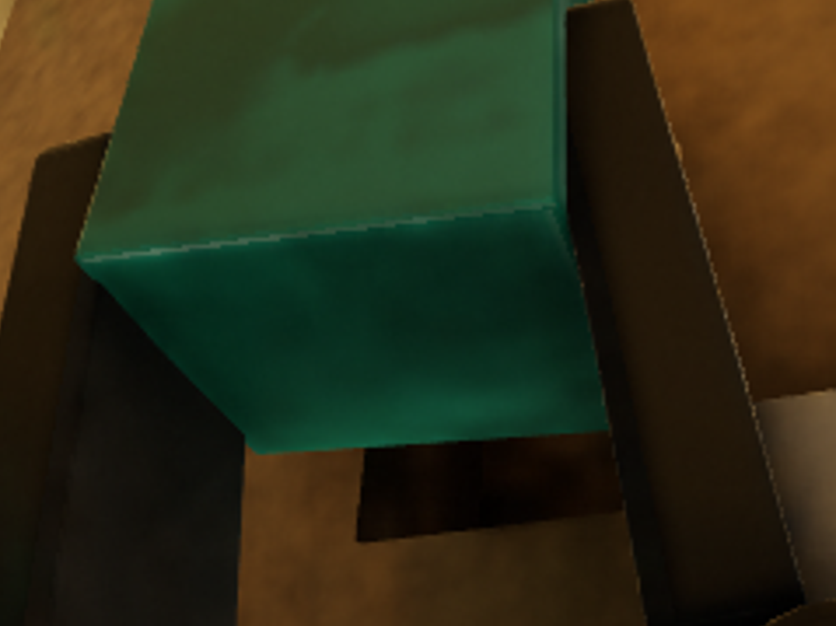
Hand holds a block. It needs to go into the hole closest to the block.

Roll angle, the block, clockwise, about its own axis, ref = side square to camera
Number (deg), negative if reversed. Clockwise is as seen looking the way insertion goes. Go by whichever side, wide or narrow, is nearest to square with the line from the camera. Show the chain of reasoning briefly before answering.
Across its leading end, its midline runs from (281, 295) to (638, 257)
Square to the camera, that would run from (287, 370) to (613, 187)
So it's rolled about 28° clockwise
Answer: 28

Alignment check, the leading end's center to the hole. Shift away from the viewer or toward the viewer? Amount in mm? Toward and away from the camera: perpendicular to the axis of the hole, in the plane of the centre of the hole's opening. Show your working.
Leading end at (452, 277), hole at (517, 341)
Gap along the axis ≈ 7.2 mm
Pushed straight in, it lands at (505, 312)
Its miss has a component of 25.3 px away from the viewer
Scale that way ≈ 9.39 px/mm
Offset = 25.3 / 9.39 = 2.7 mm
Answer: Toward, 2.7 mm

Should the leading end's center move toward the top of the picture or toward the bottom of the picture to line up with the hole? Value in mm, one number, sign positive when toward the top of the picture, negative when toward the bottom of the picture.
-1.4

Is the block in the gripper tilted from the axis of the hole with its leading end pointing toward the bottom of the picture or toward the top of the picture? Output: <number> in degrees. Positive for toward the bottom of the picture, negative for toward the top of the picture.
16

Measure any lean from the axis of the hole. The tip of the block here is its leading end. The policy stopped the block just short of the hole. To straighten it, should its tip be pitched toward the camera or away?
Its tip should be pitched toward the camera.

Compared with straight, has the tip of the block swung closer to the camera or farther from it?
farther

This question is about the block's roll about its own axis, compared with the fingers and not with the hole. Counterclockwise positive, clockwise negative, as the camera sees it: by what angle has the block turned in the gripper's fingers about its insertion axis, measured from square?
-8°

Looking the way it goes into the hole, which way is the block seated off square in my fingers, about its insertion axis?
Clockwise

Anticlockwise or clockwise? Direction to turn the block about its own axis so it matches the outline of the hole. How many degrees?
Clockwise, 3 degrees
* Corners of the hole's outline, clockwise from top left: (389, 226), (679, 139), (697, 502), (354, 544)
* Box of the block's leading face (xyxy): [253, 115, 648, 458]
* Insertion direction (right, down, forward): [0.61, 0.51, 0.60]
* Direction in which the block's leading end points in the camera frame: [0.30, 0.66, 0.69]
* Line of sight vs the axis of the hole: 41 degrees
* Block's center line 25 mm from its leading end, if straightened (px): (225, 128)
